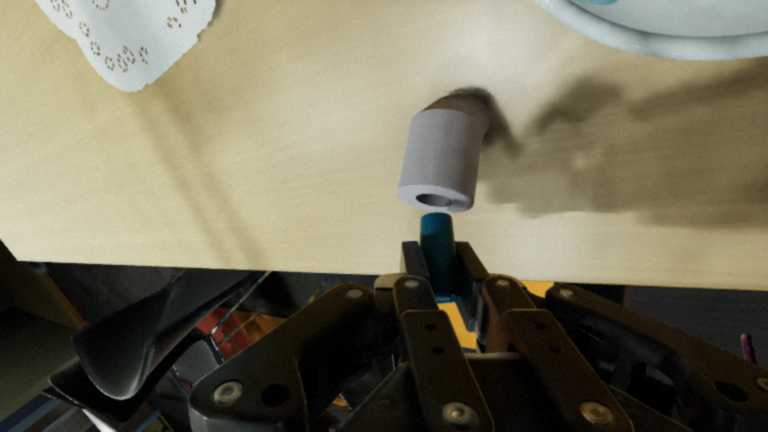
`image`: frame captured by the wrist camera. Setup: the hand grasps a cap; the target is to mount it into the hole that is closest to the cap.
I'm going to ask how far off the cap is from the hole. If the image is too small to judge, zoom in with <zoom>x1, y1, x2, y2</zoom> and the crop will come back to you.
<zoom>390, 150, 560, 320</zoom>
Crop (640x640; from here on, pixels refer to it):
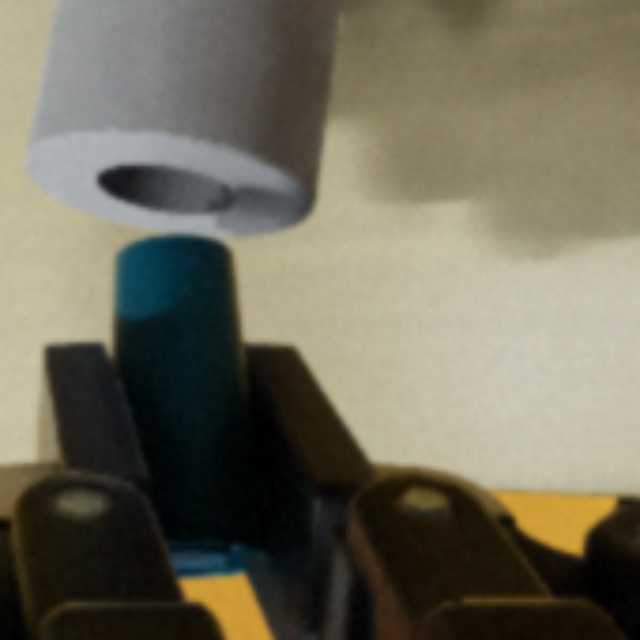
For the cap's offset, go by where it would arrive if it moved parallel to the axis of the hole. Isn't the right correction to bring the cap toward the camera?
No
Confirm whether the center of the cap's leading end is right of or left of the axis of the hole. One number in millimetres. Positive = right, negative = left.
2.0
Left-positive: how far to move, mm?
2.0 mm
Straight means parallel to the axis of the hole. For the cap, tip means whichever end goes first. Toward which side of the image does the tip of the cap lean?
Left
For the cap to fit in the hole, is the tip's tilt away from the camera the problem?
Yes
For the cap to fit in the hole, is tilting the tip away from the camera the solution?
No
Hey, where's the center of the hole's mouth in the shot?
[166, 190]
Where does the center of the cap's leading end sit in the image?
[173, 257]
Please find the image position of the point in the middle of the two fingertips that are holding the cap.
[162, 423]
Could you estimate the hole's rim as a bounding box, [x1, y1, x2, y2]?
[96, 164, 238, 214]
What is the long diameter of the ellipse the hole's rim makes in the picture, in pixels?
143 px
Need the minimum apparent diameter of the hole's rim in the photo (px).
46 px
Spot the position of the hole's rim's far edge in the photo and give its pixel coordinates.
[163, 212]
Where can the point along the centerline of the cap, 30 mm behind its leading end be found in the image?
[183, 512]
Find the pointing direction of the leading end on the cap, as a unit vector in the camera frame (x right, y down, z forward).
[0.02, -0.92, 0.40]
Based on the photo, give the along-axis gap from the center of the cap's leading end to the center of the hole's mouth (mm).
9.2 mm
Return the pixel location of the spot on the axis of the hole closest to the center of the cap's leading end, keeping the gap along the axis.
[155, 263]
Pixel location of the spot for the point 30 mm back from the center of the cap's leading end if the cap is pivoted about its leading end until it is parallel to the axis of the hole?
[132, 514]
